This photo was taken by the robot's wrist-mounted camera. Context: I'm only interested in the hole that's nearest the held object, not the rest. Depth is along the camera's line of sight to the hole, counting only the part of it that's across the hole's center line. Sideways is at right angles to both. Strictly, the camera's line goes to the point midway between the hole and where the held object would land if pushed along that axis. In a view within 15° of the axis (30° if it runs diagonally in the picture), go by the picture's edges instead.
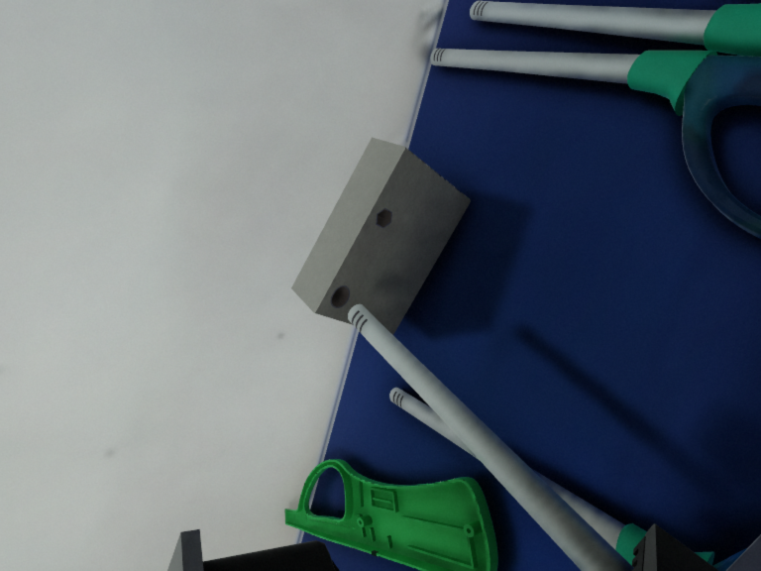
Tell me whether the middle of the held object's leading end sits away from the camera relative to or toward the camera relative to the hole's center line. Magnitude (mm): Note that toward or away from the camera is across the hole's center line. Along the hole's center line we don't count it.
toward, 5.5 mm

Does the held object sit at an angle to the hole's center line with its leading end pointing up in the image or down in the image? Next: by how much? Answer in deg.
up, 1°

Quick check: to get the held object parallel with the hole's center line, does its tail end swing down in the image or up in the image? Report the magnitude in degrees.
up, 1°

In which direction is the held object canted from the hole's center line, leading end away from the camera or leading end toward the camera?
toward

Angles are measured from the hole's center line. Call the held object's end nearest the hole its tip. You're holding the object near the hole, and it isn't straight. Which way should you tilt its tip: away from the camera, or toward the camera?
away
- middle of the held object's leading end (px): [354, 311]
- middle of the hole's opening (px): [340, 297]
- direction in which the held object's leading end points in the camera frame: [-0.59, -0.48, 0.64]
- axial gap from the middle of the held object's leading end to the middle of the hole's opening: 17.9 mm
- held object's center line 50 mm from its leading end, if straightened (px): [442, 392]
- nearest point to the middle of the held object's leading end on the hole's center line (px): [363, 317]
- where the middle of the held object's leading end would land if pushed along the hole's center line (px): [332, 290]
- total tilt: 7°
